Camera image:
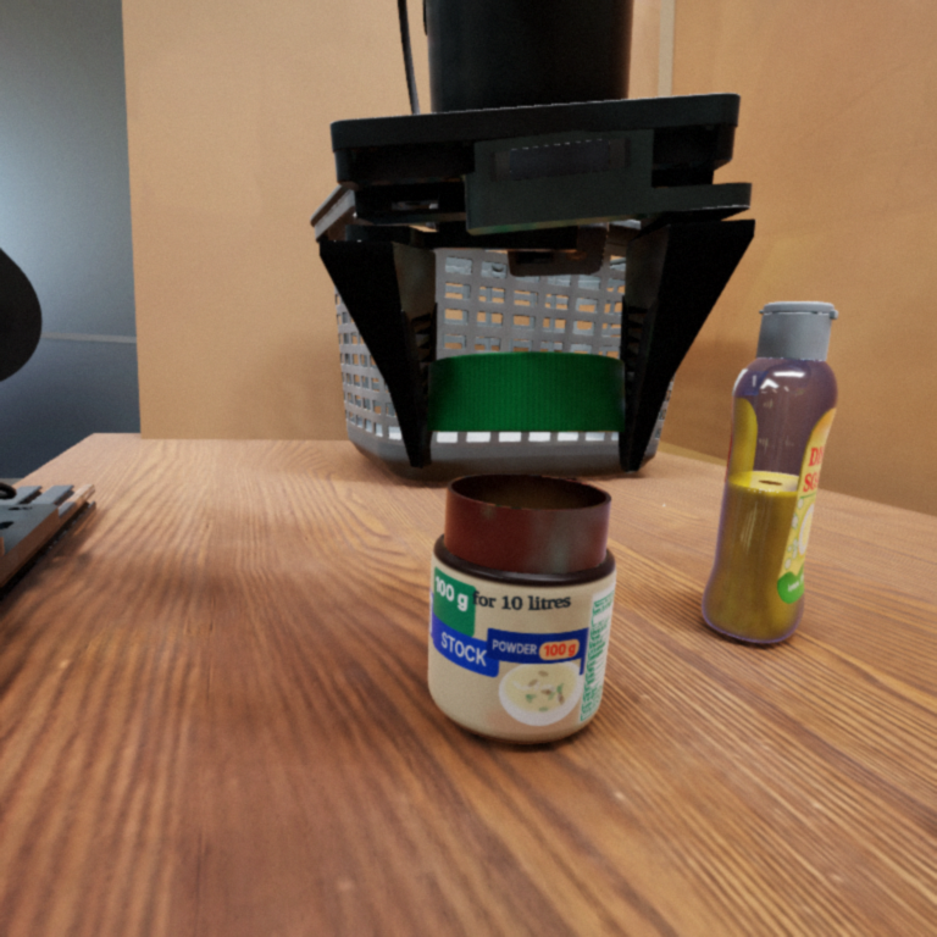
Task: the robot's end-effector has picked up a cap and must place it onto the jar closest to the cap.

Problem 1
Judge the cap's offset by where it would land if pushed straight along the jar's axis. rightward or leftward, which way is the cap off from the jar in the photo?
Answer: leftward
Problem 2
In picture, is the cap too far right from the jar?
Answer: No
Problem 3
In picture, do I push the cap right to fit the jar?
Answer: Yes
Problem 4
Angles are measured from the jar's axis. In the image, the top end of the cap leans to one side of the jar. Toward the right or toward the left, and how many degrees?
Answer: Toward the left, 4°
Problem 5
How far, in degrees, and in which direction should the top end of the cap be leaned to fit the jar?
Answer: 4° to the right
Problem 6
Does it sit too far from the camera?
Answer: No.
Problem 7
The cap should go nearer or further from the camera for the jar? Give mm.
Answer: Further, 3.4 mm.
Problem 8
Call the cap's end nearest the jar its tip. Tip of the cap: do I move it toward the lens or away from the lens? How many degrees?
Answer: Away from the lens, 7°
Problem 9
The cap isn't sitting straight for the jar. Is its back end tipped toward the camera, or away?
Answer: Away
